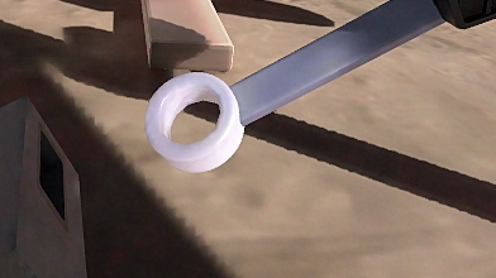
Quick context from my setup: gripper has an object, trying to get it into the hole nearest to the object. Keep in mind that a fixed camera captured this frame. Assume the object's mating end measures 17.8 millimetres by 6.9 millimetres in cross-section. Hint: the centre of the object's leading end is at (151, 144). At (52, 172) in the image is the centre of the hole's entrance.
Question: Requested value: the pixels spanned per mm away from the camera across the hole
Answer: 1.5
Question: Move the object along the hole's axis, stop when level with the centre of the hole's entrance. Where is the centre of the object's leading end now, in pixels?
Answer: (64, 189)
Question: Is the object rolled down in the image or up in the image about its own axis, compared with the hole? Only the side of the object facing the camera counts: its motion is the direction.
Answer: down
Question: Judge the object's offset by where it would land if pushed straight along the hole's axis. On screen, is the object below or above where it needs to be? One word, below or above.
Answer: below
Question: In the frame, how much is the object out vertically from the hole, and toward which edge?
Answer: 3.6 mm, toward the bottom edge
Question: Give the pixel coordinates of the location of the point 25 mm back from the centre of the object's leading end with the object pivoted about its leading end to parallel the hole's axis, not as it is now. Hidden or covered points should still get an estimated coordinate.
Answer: (272, 83)
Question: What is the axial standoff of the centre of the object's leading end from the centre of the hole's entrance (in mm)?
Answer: 17.6
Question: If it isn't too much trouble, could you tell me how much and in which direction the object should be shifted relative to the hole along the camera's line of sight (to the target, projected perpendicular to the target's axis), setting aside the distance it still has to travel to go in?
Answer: 2.7 mm toward the camera
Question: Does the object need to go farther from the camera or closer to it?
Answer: Closer to the camera, by 2.7 mm.
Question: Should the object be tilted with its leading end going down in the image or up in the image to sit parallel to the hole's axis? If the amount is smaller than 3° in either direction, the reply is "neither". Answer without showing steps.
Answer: neither
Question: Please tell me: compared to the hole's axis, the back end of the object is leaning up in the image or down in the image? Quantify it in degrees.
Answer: 1° up
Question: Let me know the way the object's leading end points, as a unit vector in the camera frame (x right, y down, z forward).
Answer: [-0.88, 0.46, -0.07]
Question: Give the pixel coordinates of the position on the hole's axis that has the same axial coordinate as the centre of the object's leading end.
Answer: (141, 127)
